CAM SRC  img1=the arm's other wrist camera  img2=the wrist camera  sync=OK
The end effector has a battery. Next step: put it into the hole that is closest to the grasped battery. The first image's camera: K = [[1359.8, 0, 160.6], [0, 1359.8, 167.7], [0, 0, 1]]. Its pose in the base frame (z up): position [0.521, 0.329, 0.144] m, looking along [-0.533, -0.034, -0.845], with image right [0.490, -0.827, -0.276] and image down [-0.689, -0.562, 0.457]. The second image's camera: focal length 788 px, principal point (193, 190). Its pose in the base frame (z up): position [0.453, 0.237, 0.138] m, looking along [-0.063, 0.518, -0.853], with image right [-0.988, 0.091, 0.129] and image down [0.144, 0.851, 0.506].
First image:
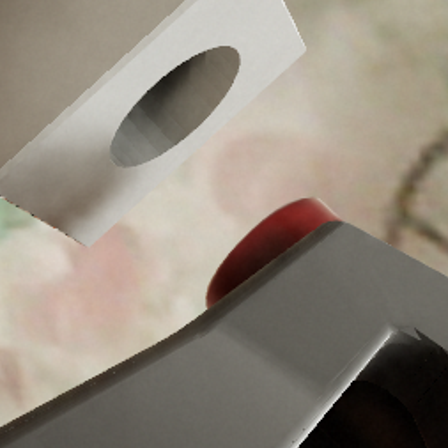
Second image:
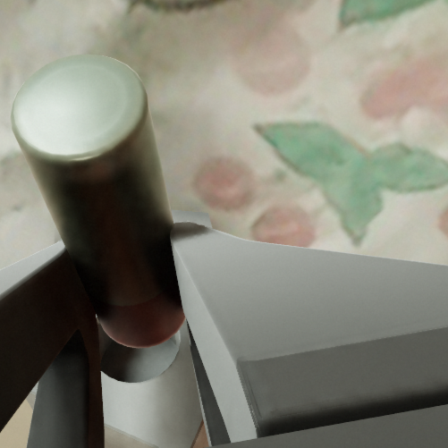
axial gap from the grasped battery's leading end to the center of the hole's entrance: 14 mm
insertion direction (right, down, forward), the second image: [0.03, 0.54, 0.84]
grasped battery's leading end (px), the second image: (144, 309)
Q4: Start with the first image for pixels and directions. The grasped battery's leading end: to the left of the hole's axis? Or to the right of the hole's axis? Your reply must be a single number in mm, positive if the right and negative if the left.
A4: -3
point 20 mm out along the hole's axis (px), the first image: (318, 265)
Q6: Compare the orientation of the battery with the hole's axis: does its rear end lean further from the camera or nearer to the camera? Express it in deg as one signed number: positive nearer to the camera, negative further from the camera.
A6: +1
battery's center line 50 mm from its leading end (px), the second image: (76, 101)
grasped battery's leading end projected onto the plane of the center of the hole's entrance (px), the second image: (151, 344)
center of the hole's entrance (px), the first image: (176, 108)
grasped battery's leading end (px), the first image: (250, 241)
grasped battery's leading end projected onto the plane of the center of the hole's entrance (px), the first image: (151, 130)
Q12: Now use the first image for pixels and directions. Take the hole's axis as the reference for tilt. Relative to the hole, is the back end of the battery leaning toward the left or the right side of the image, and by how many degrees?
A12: Toward the right side, 3 degrees
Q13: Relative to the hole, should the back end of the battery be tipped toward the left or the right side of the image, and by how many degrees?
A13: Toward the left side, 3 degrees
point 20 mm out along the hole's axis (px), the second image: (122, 286)
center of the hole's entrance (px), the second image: (134, 338)
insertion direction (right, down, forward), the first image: [-0.62, -0.71, 0.34]
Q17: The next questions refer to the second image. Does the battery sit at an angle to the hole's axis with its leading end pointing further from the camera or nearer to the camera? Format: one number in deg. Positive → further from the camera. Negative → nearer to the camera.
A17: -1
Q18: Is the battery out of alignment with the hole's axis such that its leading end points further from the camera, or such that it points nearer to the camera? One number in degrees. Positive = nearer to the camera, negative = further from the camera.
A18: +1
